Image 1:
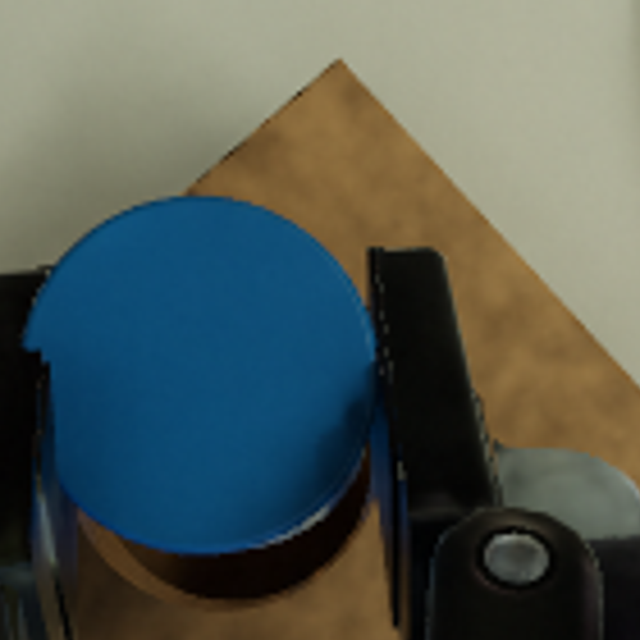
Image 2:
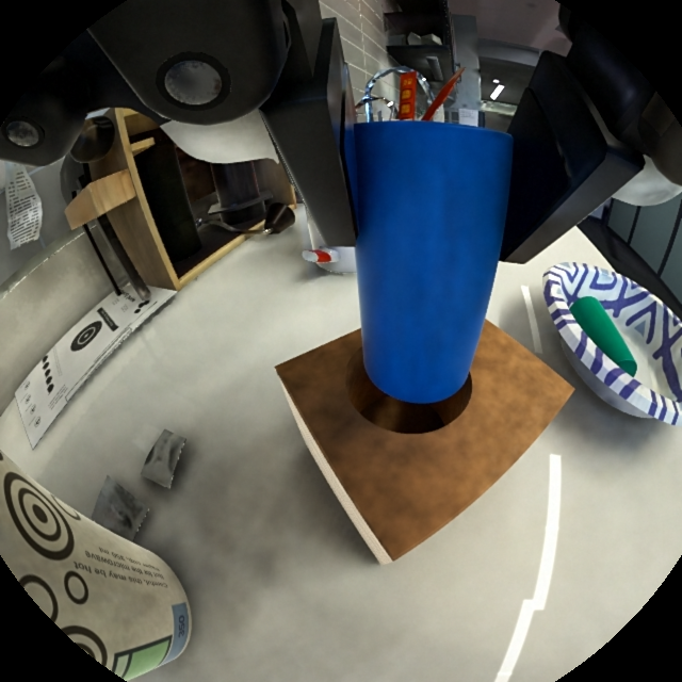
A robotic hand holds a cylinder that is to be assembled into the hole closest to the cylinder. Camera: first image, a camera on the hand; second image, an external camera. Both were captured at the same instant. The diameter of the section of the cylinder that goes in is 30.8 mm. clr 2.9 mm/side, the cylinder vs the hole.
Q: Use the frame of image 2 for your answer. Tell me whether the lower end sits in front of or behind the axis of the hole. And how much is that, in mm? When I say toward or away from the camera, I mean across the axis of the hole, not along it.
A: behind, 4 mm

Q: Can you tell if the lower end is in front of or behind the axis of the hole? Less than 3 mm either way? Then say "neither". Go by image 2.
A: behind

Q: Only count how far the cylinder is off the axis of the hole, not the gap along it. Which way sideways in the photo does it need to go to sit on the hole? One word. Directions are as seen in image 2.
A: left

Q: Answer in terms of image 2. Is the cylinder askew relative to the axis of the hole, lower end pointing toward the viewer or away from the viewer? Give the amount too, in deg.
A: toward, 1°

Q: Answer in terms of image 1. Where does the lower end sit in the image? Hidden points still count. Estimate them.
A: (237, 414)

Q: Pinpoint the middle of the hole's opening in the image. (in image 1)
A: (223, 450)

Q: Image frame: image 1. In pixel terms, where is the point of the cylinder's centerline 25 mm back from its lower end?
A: (228, 396)

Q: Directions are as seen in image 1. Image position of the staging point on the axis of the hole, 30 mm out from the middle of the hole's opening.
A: (211, 437)

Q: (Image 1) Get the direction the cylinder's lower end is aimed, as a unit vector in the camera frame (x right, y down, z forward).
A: [-0.05, 0.15, 0.99]

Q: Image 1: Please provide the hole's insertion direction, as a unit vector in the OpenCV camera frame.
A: [-0.06, 0.14, 0.99]

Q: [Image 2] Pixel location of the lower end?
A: (416, 360)

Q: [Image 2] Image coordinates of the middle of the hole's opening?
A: (409, 376)

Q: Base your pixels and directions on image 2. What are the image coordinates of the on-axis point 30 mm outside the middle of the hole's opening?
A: (420, 283)

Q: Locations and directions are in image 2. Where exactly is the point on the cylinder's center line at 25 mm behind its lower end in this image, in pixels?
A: (425, 284)

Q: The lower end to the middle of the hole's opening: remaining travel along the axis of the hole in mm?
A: 2 mm

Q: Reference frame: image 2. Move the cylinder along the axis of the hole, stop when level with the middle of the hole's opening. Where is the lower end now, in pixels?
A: (415, 365)

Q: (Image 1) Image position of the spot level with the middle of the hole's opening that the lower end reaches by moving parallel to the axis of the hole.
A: (238, 415)

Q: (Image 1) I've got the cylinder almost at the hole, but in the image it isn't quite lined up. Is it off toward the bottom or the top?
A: top
